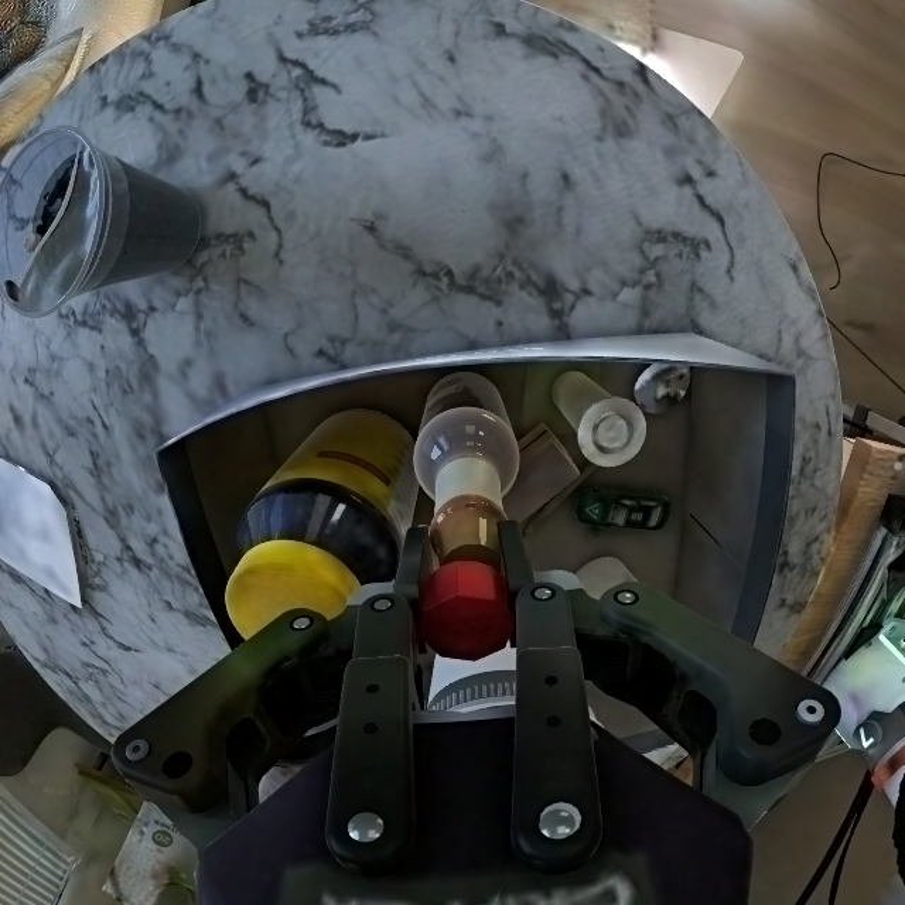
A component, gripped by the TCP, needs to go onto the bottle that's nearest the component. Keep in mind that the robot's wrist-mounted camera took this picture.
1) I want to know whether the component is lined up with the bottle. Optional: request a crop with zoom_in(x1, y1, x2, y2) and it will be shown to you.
zoom_in(390, 520, 540, 670)
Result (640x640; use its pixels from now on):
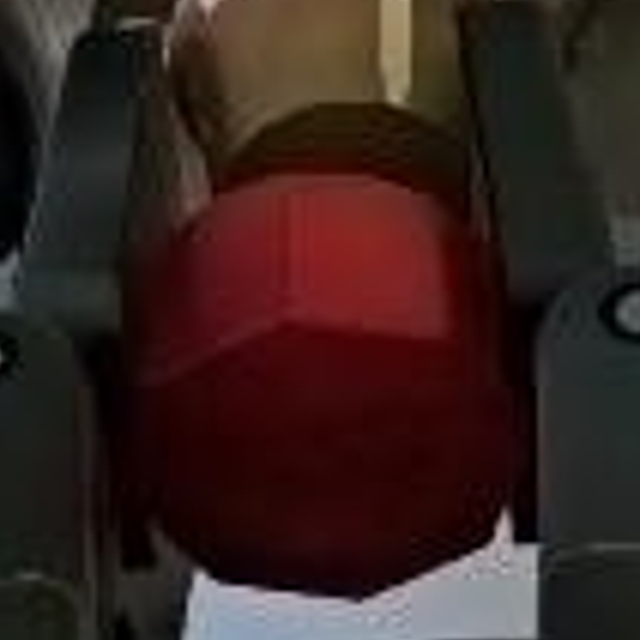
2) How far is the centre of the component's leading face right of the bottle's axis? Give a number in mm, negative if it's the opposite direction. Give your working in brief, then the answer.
Leading end at (321, 318), bottle at (347, 213)
Gap along the axis ≈ 8.1 mm
Pushed straight on, it lands at (320, 244)
Its miss has a component of 28.5 px left
Scale that way ≈ 14.83 px/mm
Offset = 28.5 / 14.83 = 1.9 mm
Answer: -1.9
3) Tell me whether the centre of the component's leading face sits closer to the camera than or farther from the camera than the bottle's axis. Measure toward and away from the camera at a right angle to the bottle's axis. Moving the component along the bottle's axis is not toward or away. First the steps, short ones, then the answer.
Leading end at (321, 318), bottle at (347, 213)
Gap along the axis ≈ 8.1 mm
Pushed straight on, it lands at (320, 244)
Its miss has a component of 29.6 px farther from the camera
Scale that way ≈ 11.86 px/mm
Offset = 29.6 / 11.86 = 2.5 mm
Answer: Farther
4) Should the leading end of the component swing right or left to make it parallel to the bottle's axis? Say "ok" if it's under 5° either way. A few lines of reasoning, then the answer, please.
Leading end at (321, 318)
10 mm back along its center line: (323, 421)
If it were straight, that would be at (323, 419)
The difference has a component of 0.4 px left
At about 16.64 px/mm, that's 0.4 / 16.64 = 0.0 mm
Its back end leans asin(0.0 / 10) = 0° that way
Answer: ok
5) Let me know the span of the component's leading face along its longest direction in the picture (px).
365
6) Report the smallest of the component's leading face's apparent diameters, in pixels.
276
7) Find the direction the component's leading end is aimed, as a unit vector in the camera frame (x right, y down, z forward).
[0.01, -0.37, 0.93]
